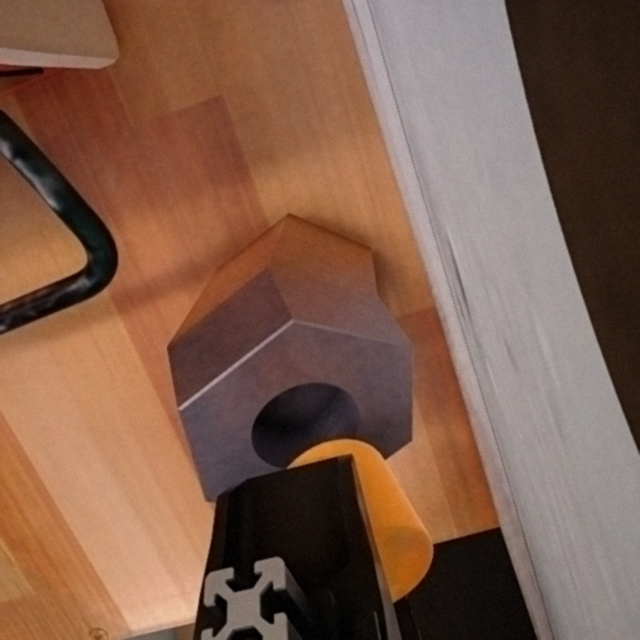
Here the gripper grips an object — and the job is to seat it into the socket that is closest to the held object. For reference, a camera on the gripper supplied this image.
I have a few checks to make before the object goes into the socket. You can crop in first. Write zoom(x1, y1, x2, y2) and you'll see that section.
zoom(220, 350, 440, 570)
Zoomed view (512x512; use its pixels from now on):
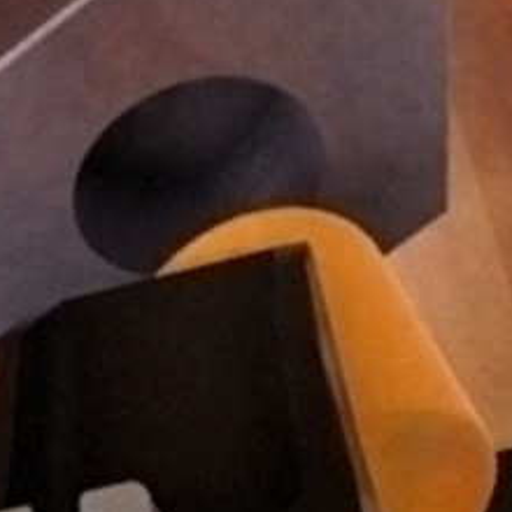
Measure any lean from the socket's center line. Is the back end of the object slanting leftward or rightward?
It slants rightward.
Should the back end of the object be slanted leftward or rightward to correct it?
It should be slanted leftward.
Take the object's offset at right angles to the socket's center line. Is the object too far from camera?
Yes
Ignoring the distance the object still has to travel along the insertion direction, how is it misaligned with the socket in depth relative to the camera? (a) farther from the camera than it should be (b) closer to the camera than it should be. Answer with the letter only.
a
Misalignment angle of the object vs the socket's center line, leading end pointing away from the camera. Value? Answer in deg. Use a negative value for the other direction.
0
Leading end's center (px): (256, 305)
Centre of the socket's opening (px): (203, 180)
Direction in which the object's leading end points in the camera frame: [-0.34, -0.53, 0.78]
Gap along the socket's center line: 15.2 mm
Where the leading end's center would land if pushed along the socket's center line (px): (211, 197)
